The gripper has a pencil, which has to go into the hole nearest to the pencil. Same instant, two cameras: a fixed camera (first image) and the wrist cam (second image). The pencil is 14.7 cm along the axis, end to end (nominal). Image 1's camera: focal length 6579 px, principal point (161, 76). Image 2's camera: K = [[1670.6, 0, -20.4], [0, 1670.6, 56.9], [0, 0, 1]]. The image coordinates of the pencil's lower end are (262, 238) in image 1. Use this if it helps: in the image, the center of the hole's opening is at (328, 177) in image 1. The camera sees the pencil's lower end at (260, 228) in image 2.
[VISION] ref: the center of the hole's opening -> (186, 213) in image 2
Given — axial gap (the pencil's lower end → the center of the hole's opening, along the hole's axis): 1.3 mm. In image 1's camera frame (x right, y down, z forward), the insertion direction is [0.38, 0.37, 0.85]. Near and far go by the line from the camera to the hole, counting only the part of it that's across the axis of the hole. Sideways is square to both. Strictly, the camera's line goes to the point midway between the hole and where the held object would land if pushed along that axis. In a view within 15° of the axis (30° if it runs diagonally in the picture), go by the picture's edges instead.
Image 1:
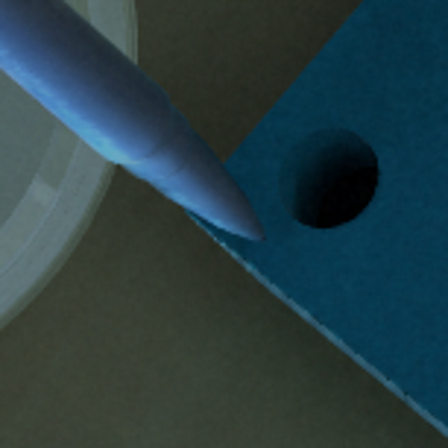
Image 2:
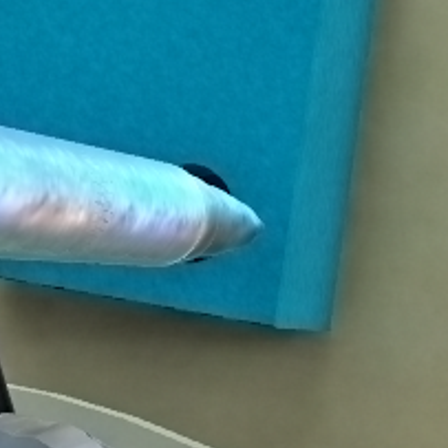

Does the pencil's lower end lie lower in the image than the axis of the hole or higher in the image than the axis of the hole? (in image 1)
Lower

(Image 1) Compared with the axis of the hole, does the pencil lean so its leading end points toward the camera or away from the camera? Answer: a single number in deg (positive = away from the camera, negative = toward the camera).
-1
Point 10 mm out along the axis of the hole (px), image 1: (291, 140)
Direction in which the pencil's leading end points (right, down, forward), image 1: [0.40, 0.37, 0.84]
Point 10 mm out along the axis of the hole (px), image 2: (153, 206)
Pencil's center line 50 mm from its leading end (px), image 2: (73, 196)
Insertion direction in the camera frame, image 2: [0.44, 0.16, 0.88]
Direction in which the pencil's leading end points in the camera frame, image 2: [0.43, 0.14, 0.89]
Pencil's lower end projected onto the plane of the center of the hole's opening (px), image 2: (264, 229)
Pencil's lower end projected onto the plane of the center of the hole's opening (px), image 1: (267, 243)
